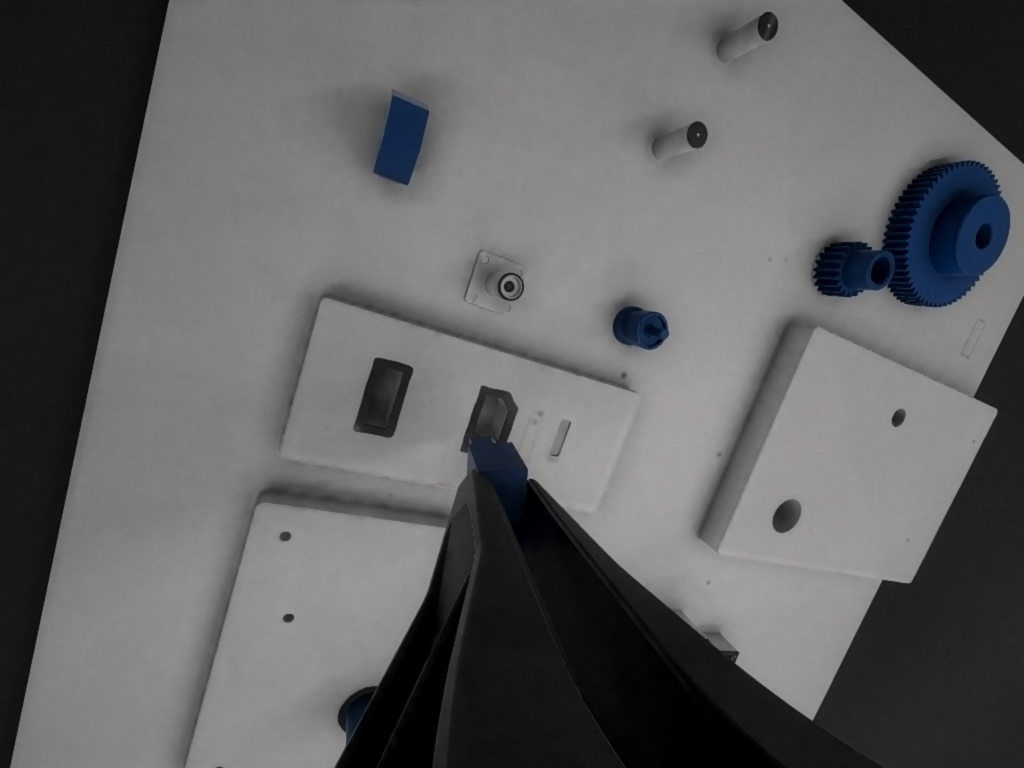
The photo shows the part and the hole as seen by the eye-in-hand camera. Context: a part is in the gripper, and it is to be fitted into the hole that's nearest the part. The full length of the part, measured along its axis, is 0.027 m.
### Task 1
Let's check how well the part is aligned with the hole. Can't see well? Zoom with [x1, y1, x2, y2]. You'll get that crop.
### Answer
[370, 350, 540, 520]
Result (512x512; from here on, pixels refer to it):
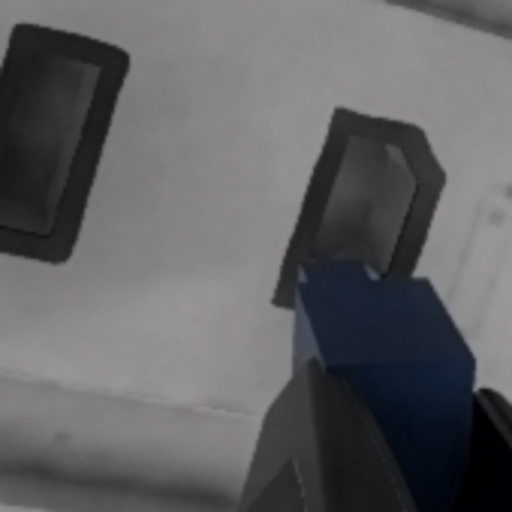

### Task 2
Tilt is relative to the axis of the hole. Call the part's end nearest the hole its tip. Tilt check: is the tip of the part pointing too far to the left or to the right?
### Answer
right

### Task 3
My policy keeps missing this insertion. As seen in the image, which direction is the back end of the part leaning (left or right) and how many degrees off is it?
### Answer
Left, 5 degrees

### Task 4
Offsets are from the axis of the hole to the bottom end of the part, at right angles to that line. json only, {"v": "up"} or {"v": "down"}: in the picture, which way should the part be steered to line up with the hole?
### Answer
{"v": "up"}

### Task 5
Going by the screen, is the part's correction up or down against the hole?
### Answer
The correction is up on the screen.
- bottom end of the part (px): [336, 340]
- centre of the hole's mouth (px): [365, 221]
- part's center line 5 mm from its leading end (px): [345, 363]
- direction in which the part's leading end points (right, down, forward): [-0.23, -0.26, 0.94]
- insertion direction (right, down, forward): [-0.32, -0.24, 0.92]
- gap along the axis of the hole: 0.0233 m
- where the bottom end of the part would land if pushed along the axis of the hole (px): [282, 257]
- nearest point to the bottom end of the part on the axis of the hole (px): [430, 297]
